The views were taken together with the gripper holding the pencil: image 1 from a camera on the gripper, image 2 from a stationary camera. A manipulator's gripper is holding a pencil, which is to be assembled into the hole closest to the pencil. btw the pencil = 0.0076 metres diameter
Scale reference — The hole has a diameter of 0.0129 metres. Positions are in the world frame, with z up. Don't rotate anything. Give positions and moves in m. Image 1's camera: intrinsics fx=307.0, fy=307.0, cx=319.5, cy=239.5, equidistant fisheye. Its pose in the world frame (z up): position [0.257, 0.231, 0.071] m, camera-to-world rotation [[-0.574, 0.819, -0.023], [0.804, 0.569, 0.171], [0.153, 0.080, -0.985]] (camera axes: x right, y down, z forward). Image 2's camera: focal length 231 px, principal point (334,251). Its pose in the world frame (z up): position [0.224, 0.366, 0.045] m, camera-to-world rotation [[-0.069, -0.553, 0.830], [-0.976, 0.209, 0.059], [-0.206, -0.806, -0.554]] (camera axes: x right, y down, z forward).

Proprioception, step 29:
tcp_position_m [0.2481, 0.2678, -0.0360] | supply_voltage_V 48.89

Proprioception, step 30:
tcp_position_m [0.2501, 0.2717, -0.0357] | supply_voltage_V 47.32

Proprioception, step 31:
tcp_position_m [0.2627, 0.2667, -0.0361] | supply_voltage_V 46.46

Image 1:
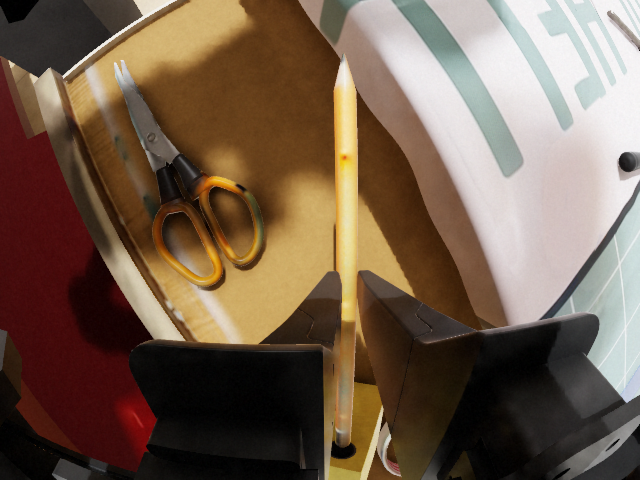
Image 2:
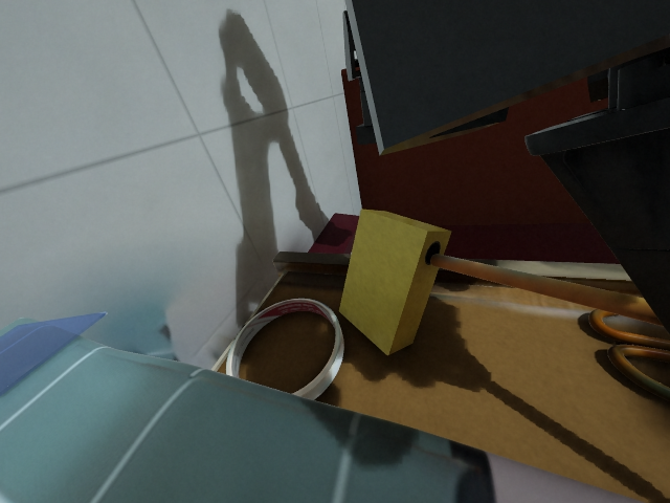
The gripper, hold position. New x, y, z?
[0.2627, 0.2667, -0.0361]
